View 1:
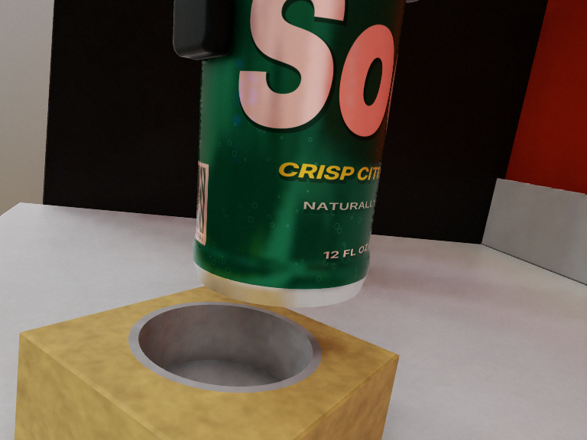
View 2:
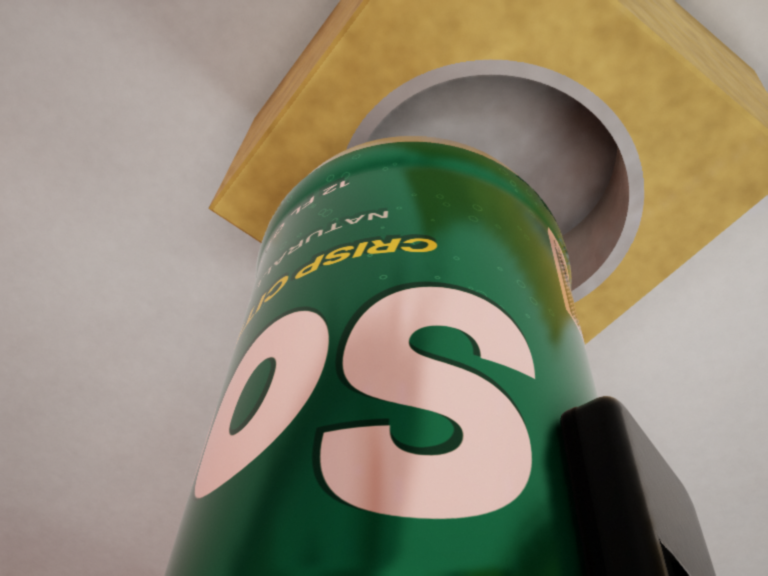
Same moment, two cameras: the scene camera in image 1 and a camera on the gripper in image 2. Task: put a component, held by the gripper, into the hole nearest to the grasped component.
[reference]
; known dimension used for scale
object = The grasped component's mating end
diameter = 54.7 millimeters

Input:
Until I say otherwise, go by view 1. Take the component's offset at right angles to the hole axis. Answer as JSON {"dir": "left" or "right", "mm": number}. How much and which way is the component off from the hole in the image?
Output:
{"dir": "right", "mm": 13}
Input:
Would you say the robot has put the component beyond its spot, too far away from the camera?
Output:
No
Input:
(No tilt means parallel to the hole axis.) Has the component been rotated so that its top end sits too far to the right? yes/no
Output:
no
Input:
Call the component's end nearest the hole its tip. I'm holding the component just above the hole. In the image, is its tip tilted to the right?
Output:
Yes
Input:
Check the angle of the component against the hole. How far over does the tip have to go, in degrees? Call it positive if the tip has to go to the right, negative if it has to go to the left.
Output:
-4°
